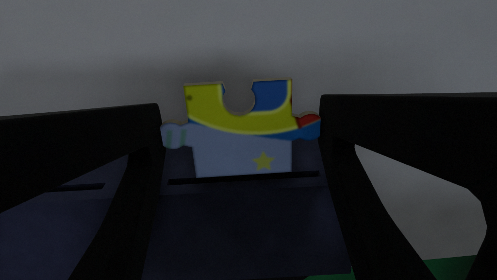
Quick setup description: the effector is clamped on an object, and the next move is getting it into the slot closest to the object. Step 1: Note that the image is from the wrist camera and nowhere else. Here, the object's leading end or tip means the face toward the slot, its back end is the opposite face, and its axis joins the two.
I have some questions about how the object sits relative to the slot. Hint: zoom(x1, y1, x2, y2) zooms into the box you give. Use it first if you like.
zoom(110, 20, 370, 280)
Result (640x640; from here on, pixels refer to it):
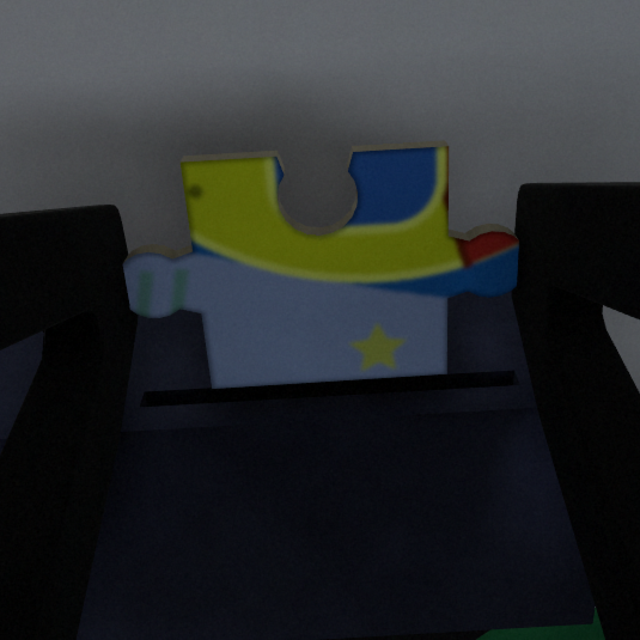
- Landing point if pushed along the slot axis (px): [331, 396]
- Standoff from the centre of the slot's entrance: 3 mm
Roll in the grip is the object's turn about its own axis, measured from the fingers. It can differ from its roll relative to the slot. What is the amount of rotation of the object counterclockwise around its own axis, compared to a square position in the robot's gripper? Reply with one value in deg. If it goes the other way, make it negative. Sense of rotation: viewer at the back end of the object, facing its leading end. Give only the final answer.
0.8
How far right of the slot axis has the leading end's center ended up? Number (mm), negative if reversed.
0
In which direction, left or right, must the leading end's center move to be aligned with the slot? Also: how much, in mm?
0 mm
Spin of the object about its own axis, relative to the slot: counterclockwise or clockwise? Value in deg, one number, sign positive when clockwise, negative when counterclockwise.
-0.9
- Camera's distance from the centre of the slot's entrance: 10.0 cm
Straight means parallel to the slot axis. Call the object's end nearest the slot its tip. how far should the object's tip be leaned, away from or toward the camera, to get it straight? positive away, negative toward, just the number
+3.3°
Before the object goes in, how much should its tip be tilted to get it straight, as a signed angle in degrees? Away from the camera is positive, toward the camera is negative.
+3.3°
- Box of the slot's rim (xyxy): [139, 370, 520, 407]
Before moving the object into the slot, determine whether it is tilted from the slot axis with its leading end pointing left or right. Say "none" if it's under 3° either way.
none
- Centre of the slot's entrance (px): [329, 388]
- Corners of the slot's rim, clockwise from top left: [144, 391], [514, 370], [520, 385], [139, 407]
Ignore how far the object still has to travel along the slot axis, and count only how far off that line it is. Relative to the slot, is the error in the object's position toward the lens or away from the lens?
Toward the lens
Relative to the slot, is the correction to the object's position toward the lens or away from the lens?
Away from the lens
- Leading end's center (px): [329, 376]
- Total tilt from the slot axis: 3.3°
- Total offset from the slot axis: 2 mm
